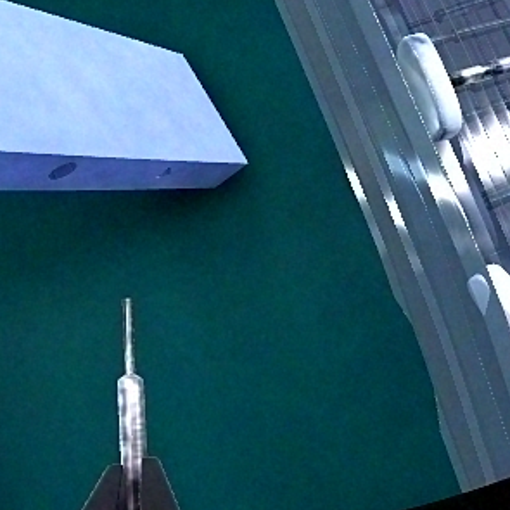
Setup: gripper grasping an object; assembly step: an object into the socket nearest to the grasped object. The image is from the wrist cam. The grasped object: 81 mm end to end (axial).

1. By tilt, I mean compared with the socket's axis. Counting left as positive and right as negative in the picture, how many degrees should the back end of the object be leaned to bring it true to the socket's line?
-25°
